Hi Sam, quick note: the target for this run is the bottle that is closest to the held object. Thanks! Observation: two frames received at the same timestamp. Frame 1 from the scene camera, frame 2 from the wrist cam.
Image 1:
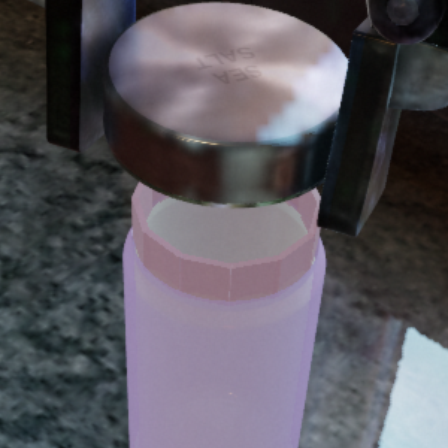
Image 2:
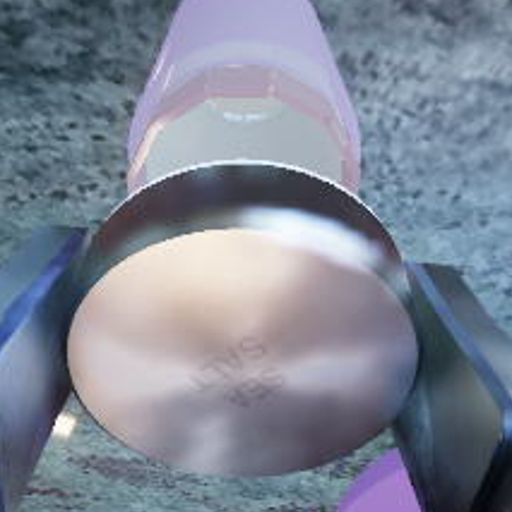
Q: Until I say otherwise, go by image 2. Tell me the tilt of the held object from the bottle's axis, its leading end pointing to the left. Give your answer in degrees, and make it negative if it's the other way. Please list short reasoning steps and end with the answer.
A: Leading end at (241, 305)
10 mm back along its center line: (240, 354)
If it were straight, that would be at (240, 354)
The difference has a component of 0.1 px to the right
At about 7.83 px/mm, that's 0.1 / 7.83 = 0.0 mm
Its tail end leans asin(0.0 / 10) = 0° that way
Final answer: 0
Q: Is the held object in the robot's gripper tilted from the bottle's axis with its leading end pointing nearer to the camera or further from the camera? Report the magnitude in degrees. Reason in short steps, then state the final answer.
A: If it were straight, the held object would be seen about 39° from end-on
It's seen about 39° from end-on
Its tail end leans 39 - 39 = 0°
Final answer: 0°
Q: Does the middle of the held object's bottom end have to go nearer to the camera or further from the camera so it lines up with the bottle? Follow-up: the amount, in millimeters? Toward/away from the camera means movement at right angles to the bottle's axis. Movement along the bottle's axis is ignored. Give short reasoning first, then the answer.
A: Image 2: leading end at (241, 305), bottle at (242, 202)
Image 1: leading end at (227, 129), bottle at (229, 200)
Let g be the gap along the axis, d the offset away from image 2's camera, and s the offset to the right in image 2
s ≈ 0.0 mm
In image 2 it looks 14.4 mm out along the axis: 0.48 g + 0.87 d = 14.4
In image 1 it looks 13.0 mm out along the axis: 0.75 g - 0.64 d - 0.16 s = 13.0
Solving: g = 21.4 mm, d = 4.8 mm
Final answer: Nearer, 4.8 mm
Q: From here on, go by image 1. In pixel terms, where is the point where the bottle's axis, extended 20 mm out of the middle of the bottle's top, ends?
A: (233, 121)
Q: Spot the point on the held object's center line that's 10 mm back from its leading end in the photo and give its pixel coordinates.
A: (229, 85)
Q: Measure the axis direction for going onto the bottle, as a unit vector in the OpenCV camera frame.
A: [-0.12, 0.70, 0.70]
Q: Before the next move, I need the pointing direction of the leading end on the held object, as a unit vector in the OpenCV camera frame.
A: [-0.13, 0.70, 0.70]
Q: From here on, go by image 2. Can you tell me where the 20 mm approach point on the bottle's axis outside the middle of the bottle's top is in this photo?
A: (241, 273)
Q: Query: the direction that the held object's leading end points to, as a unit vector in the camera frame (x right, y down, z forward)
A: [0.03, -0.63, 0.78]
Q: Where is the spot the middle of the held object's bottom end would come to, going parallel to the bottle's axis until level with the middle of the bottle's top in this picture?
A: (242, 226)
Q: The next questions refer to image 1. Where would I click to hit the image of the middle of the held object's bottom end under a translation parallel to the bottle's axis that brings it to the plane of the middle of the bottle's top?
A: (222, 214)
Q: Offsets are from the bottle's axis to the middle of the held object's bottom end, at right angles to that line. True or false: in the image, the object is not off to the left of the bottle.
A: False
